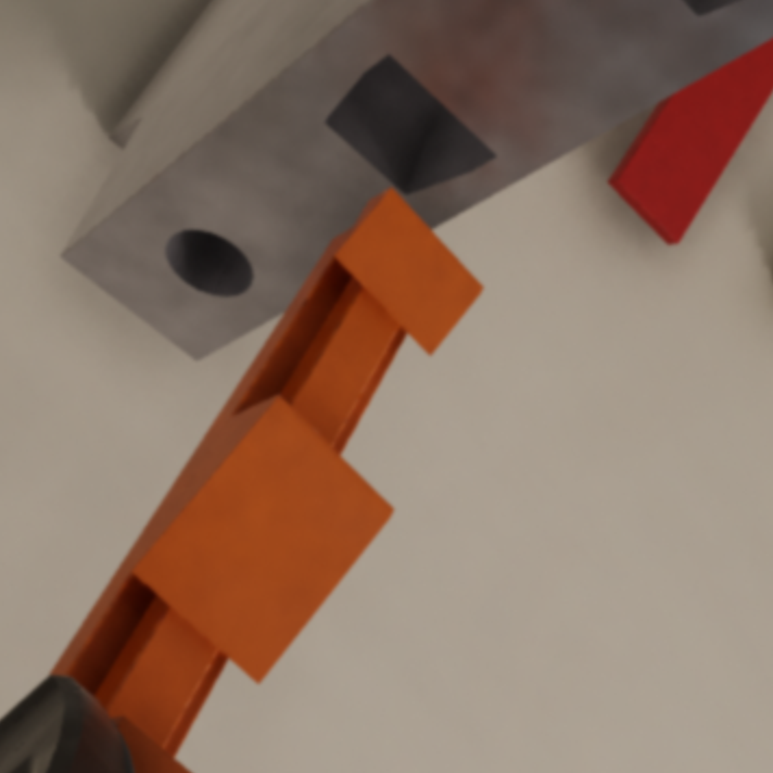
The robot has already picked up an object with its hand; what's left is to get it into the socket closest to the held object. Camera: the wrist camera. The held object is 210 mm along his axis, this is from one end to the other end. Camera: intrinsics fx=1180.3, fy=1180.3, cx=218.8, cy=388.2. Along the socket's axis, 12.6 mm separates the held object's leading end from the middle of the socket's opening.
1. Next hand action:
Swing the object's tail end 6.9° right and 4.0° to the far side, pivoting on its leading end. Shift the object 6.4 mm left and 10.7 mm to the near side. Then push it straight in.
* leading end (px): (402,257)
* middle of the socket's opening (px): (403,133)
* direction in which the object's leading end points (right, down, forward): [0.45, -0.68, 0.58]
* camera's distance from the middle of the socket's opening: 17.5 cm
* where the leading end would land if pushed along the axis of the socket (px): (424,198)
